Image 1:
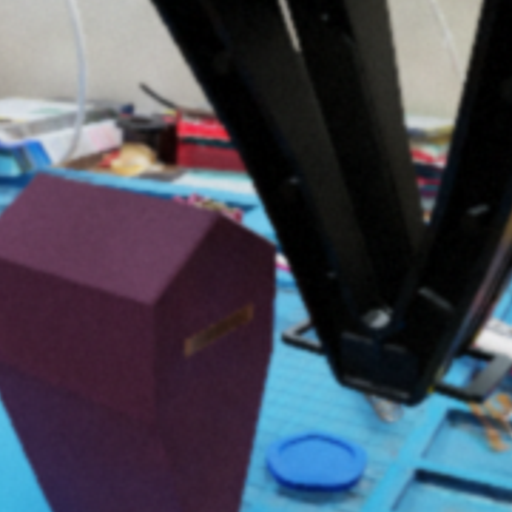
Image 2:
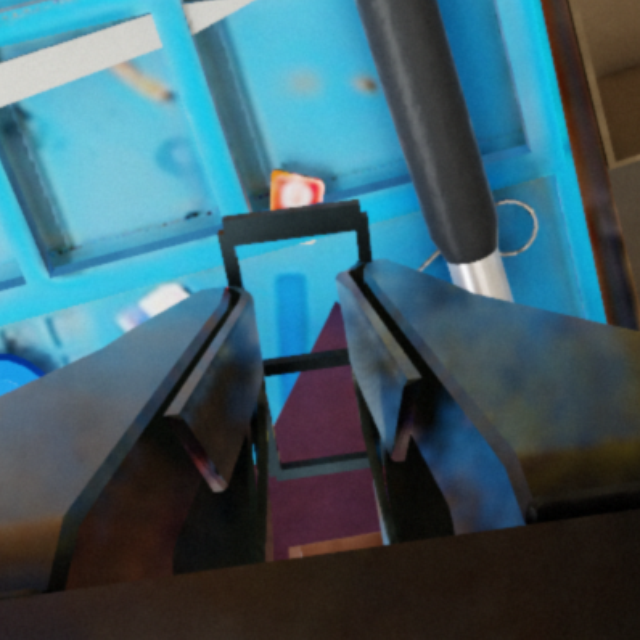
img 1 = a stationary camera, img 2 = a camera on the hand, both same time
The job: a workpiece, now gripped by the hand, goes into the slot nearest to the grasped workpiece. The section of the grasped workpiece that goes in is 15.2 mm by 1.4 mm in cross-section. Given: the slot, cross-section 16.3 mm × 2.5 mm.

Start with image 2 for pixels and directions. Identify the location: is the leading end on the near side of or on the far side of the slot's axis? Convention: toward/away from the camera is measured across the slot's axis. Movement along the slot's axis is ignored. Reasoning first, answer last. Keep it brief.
Image 2: leading end at (331, 469), slot at (366, 541)
Image 1: leading end at (302, 323), slot at (220, 328)
Let g be the gap along the axis, d the offset away from image 2's camera, and s the offset to the right in image 2
s ≈ -2.7 mm
In image 2 it looks 8.5 mm out along the axis: 0.78 g + 0.63 d + 0.01 s = 8.5
In image 1 it looks -4.5 mm across the axis (down is positive): 0.86 d + 0.51 s = -4.5
Solving: g = 13.9 mm, d = -3.6 mm
Answer: near side
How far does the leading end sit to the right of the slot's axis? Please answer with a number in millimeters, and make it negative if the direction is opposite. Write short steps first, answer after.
Leading end at (331, 469), slot at (366, 541)
Gap along the axis ≈ 14.0 mm
Pushed straight in, it lands at (347, 565)
Its miss has a component of 22.0 px left
Scale that way ≈ 8.26 px/mm
Offset = 22.0 / 8.26 = 2.7 mm
Answer: -2.7
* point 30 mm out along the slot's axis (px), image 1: (385, 378)
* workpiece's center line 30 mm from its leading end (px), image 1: (481, 376)
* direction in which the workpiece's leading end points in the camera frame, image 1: [-0.82, -0.22, 0.53]
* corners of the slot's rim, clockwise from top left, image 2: (300, 546), (429, 524), (432, 537), (300, 560)
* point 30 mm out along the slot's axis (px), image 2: (332, 329)
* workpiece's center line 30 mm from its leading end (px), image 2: (296, 234)
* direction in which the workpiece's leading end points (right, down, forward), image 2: [0.10, 0.93, 0.37]
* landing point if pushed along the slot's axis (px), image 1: (229, 303)
